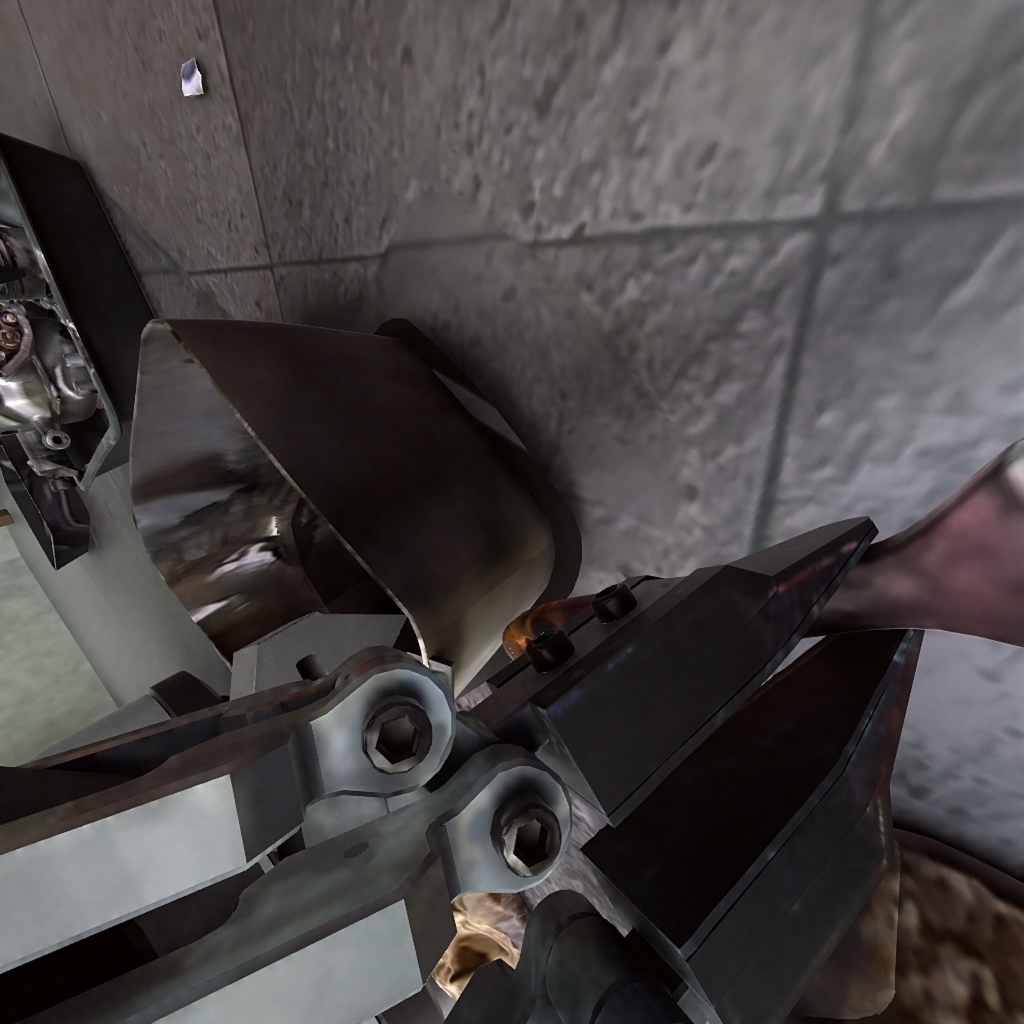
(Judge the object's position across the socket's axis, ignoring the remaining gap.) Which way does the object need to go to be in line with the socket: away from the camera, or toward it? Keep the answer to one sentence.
It needs to go away from the camera.
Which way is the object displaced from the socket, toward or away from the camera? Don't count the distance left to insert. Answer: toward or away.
toward
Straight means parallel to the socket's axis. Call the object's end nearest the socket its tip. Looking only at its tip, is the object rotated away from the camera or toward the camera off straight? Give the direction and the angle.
Away from the camera, 7.1°
